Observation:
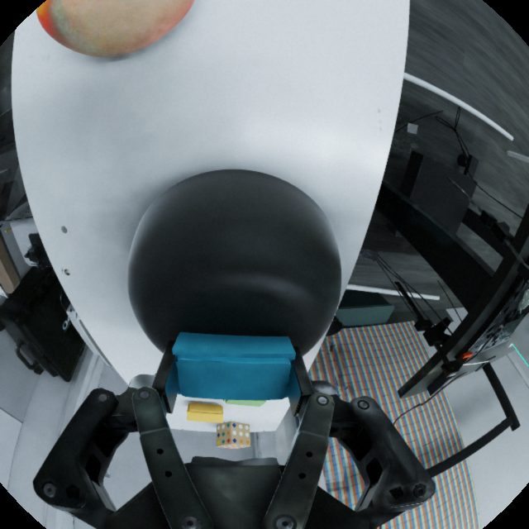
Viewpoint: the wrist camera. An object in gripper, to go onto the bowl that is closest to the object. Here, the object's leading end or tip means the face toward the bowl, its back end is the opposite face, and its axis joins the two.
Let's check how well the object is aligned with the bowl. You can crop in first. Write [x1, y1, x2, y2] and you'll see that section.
[130, 180, 430, 480]
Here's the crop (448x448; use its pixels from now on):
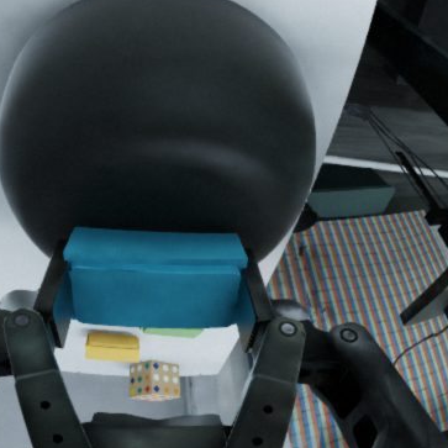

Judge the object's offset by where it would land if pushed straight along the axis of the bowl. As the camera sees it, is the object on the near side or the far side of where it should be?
the far side

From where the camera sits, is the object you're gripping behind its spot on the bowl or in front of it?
Behind

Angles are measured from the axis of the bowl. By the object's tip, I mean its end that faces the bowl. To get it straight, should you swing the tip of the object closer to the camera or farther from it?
closer

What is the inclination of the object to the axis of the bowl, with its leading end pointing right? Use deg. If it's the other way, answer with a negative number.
0
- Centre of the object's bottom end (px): (154, 265)
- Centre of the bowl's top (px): (153, 242)
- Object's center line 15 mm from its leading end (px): (154, 287)
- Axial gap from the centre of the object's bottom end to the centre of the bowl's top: 8.7 mm
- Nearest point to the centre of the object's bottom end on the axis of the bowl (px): (153, 260)
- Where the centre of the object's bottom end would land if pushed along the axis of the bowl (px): (154, 248)
